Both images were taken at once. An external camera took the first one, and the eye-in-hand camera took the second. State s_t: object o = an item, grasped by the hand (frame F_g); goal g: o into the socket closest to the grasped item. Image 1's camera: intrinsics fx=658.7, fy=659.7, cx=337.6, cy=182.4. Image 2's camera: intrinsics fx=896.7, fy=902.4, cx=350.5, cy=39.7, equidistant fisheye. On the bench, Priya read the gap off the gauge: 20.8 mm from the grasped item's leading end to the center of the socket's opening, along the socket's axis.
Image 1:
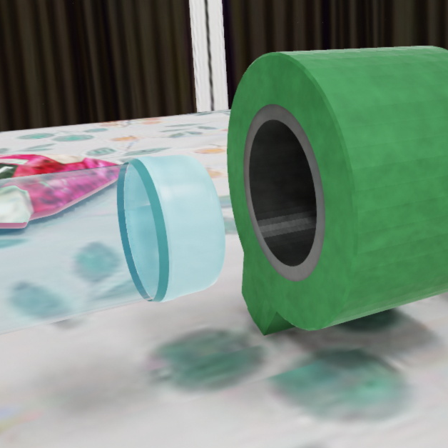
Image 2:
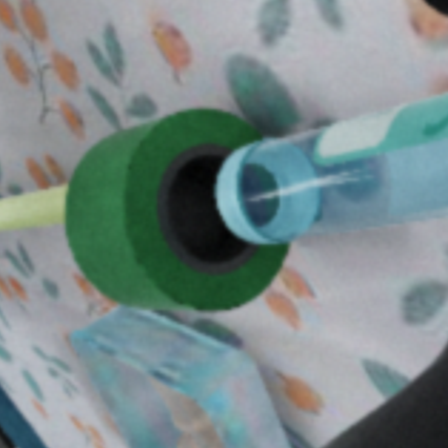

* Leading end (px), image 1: (201, 220)
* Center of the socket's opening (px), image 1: (279, 193)
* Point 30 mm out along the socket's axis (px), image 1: (158, 213)
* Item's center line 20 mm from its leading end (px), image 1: (111, 236)
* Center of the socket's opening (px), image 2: (213, 208)
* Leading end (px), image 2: (254, 195)
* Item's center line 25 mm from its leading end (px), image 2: (303, 185)
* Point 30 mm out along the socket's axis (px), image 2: (267, 200)
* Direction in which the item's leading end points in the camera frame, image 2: [-0.66, 0.24, 0.72]
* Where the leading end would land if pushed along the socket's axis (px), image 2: (218, 201)
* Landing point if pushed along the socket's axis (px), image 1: (282, 206)
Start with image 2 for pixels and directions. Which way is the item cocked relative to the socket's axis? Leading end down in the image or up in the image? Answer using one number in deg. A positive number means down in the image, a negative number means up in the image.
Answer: 0.7
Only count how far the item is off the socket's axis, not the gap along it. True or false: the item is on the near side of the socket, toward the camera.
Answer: False
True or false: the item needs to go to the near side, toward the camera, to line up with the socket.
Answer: True
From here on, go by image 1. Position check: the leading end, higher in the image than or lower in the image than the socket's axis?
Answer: Lower
